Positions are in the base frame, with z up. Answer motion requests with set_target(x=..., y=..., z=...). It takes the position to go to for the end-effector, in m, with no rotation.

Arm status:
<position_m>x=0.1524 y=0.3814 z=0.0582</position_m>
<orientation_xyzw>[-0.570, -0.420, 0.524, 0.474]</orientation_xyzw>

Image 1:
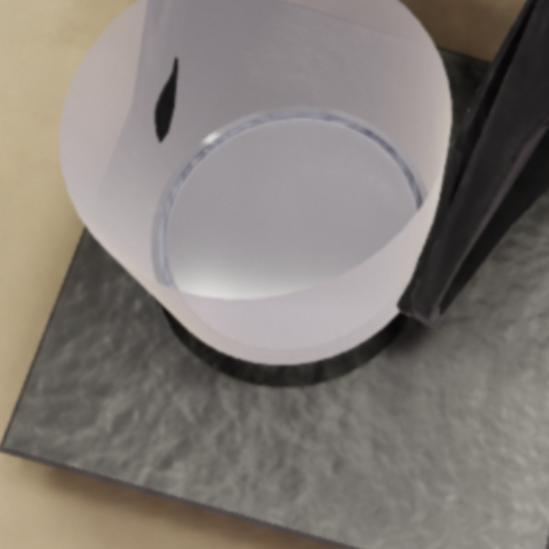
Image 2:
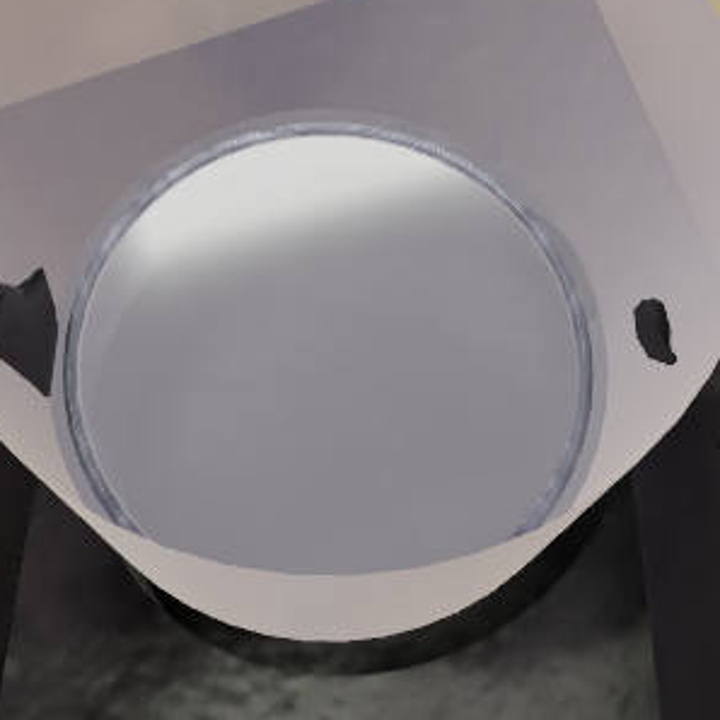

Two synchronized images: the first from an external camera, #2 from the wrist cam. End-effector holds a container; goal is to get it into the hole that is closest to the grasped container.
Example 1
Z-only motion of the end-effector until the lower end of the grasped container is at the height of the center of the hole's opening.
set_target(x=0.1524, y=0.3814, z=0.0481)
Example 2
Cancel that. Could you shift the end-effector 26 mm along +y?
set_target(x=0.1524, y=0.4074, z=0.0582)
